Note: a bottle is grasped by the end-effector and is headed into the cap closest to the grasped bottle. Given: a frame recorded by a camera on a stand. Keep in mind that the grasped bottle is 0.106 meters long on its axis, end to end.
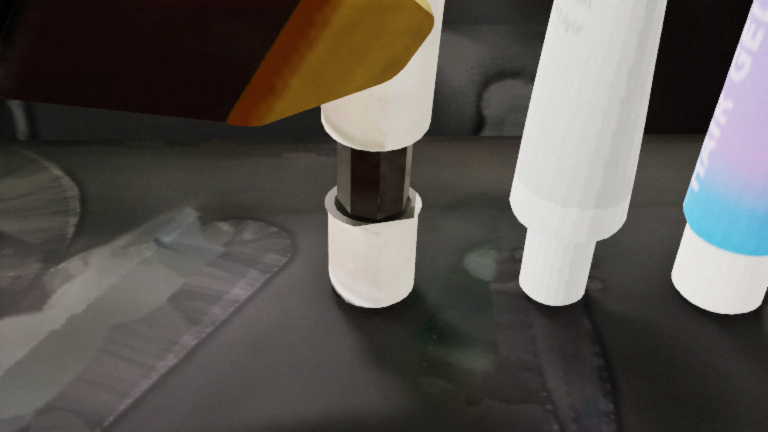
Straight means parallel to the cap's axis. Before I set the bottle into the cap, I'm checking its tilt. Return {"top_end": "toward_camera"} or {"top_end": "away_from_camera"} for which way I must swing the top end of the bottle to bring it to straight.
{"top_end": "away_from_camera"}
